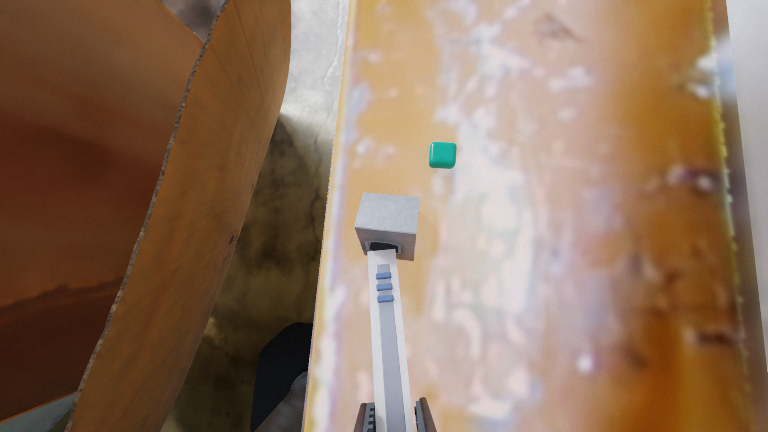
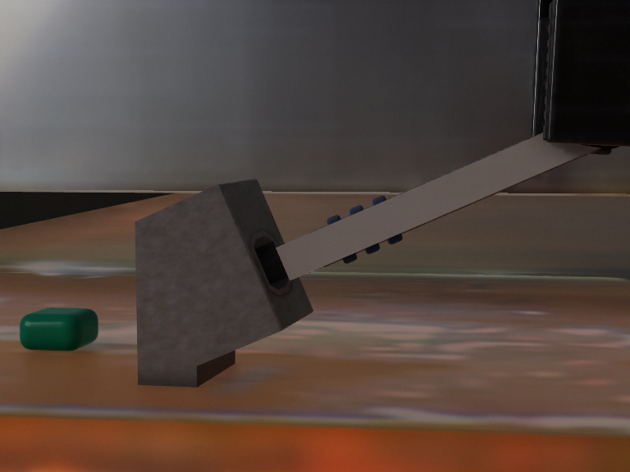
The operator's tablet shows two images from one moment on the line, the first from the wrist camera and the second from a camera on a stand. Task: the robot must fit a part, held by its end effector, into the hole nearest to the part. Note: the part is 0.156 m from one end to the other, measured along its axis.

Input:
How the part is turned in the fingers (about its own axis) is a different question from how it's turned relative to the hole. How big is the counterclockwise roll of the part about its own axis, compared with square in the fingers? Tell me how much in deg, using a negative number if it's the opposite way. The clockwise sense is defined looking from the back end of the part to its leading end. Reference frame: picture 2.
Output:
-1
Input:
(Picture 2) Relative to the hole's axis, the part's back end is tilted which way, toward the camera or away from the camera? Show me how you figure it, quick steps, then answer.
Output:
If it were straight, the part would be seen about 75° from end-on
It's seen about 88° from end-on
Its back end leans 88 - 75 = 13° away from the camera, so its leading end points toward the camera
So: away
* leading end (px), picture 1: (381, 253)
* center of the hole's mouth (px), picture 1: (383, 247)
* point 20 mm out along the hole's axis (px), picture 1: (378, 275)
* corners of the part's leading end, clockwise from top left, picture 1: (367, 251), (395, 248), (395, 254), (369, 257)
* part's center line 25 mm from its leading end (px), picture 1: (384, 289)
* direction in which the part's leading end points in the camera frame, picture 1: [-0.08, -0.84, 0.54]
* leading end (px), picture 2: (283, 264)
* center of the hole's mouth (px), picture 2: (271, 262)
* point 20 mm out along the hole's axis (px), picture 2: (334, 235)
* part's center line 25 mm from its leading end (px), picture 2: (364, 229)
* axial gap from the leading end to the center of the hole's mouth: 3.3 mm
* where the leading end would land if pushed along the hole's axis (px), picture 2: (273, 268)
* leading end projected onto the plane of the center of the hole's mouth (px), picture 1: (382, 248)
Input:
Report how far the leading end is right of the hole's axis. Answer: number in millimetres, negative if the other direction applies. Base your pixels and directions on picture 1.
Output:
-0.2
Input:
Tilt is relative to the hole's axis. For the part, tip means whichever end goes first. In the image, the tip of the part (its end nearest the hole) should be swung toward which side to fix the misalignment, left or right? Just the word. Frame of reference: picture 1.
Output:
right
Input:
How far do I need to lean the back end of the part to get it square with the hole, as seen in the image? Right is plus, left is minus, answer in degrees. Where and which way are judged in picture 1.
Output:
-14°
